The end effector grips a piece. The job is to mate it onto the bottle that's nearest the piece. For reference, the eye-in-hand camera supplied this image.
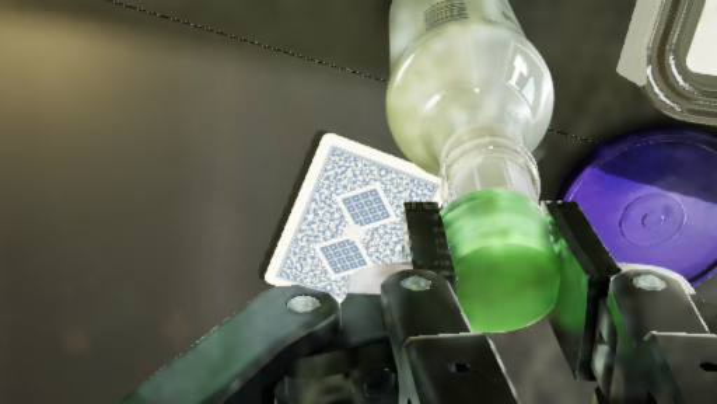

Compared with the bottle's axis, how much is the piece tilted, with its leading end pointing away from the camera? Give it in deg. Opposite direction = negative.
-8

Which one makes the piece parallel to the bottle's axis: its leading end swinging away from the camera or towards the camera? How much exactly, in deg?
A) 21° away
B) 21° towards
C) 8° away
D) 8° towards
C

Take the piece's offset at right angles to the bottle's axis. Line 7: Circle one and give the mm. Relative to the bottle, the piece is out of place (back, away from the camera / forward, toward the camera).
Forward, toward the camera, 3.8 mm

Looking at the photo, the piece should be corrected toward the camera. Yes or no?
No
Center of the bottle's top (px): x=498, y=222
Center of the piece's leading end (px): x=488, y=234
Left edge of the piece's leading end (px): x=431, y=246
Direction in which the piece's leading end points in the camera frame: [0.00, -0.61, 0.79]
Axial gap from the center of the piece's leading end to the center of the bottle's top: 9.4 mm
